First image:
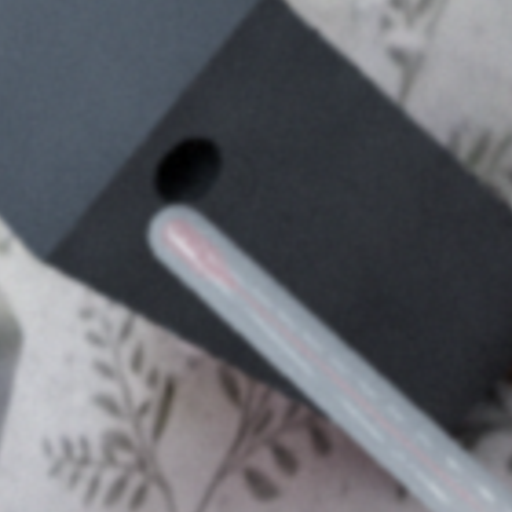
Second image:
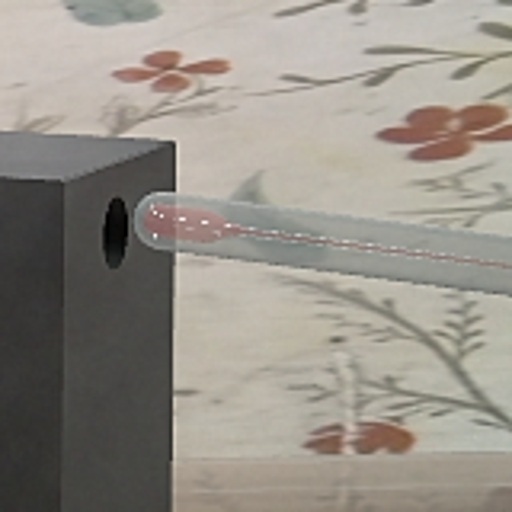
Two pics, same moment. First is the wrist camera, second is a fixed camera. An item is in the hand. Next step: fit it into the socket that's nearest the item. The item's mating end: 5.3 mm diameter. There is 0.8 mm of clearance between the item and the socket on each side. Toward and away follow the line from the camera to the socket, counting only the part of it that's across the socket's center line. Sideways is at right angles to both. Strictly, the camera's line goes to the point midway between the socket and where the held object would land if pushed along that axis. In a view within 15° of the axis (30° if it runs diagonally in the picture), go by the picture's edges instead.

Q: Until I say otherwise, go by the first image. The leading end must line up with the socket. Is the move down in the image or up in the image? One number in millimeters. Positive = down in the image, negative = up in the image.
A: -4.7
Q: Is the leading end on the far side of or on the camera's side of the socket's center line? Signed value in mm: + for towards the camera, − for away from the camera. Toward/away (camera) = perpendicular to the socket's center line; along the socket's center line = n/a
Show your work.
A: The first image: leading end at (162, 220), socket at (188, 171)
The second image: leading end at (135, 217), socket at (115, 233)
Let g be the gap along the axis, d the offset away from the first image's camera, and s the offset downward in the first image
s ≈ 4.7 mm
In the first image it looks 1.3 mm out along the axis: 0.72 g + 0.7 d - 0.01 s = 1.3
In the second image it looks -1.5 mm across the axis (down is positive): 1.0 d + 0.01 s = -1.5
Solving: g = 3.4 mm, d = -1.5 mm
=> 1.5
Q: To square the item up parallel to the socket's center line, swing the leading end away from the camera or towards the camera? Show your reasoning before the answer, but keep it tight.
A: If it were straight, the item would be seen about 46° from end-on
It's seen about 50° from end-on
Its back end leans 50 - 46 = 4° away from the camera, so its leading end points towards the camera
=> Away
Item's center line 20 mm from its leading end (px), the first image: (304, 349)
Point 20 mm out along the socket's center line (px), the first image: (316, 294)
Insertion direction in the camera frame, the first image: [-0.65, -0.61, 0.45]
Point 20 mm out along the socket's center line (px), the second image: (323, 246)
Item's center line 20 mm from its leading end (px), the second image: (346, 245)
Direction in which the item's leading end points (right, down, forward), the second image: [-0.94, -0.12, 0.32]
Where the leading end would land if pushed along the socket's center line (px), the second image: (99, 215)
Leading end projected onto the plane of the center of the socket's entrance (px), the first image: (141, 199)
